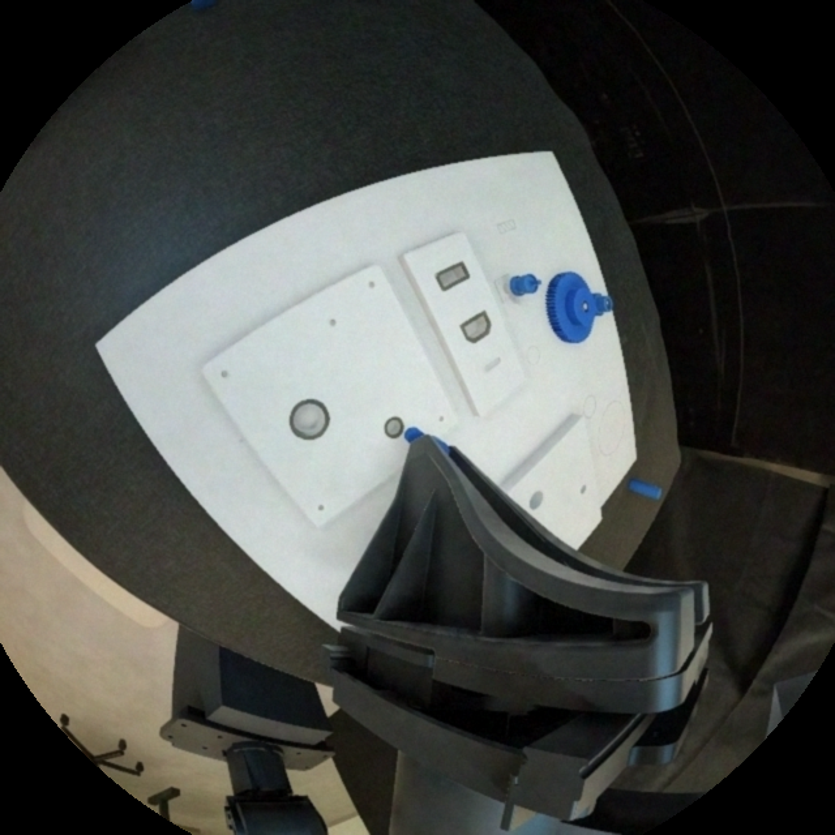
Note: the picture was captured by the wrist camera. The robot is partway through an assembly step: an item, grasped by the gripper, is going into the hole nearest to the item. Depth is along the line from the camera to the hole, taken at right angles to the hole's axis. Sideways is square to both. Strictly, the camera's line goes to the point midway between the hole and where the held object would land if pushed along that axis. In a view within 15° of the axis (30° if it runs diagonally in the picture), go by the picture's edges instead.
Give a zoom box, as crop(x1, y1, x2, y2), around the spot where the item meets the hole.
crop(330, 360, 470, 500)
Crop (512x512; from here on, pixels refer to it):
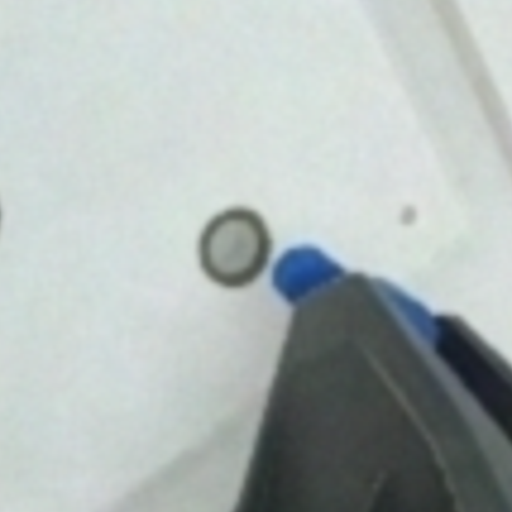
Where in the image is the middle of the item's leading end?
(299, 272)
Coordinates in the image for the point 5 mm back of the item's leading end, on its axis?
(313, 284)
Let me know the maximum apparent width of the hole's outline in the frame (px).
56 px
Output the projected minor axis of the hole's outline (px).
50 px
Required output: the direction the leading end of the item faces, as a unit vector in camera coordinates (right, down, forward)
[-0.40, -0.28, 0.88]
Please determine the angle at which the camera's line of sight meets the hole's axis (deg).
26°
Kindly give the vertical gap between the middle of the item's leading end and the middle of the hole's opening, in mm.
26 mm
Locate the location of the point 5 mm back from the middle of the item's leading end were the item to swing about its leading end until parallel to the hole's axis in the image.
(315, 280)
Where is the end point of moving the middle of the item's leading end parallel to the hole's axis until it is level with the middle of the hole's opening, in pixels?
(224, 234)
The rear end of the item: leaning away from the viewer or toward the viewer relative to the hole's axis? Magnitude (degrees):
Can't tell exactly from this view: somewhere between 30° toward and 4° away. A closer look or another angle would help.
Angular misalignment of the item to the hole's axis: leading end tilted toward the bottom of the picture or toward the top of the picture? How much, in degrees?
Can't tell exactly from this view: probably between 32° up and 1° up. A closer look or another angle would help.
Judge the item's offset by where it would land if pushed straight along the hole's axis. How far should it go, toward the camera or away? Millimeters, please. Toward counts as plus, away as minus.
-3 mm
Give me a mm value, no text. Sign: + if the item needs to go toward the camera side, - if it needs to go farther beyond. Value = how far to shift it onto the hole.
-3
